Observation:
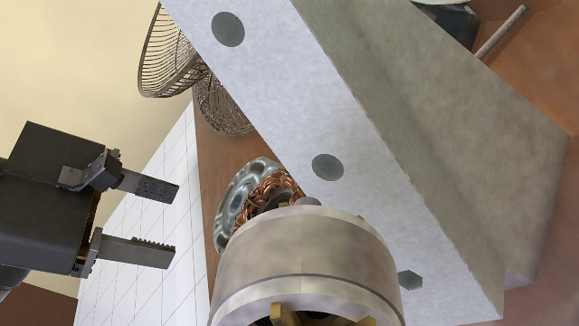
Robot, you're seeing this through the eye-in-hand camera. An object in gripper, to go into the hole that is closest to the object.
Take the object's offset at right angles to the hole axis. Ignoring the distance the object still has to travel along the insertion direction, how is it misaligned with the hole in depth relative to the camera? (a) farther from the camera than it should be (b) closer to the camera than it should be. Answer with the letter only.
b
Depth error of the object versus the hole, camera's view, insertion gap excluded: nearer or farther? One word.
nearer
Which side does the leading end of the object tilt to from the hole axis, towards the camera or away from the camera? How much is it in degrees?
Away, 6°
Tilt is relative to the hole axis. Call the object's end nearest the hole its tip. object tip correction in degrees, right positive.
17
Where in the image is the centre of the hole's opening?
[327, 167]
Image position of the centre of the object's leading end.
[307, 207]
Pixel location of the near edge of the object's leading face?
[312, 197]
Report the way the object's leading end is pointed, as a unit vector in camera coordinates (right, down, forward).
[0.04, -0.60, 0.80]
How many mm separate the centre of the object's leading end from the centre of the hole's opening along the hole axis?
26.9 mm
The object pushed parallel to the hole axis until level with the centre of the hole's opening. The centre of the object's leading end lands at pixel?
[329, 162]
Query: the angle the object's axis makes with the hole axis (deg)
18°
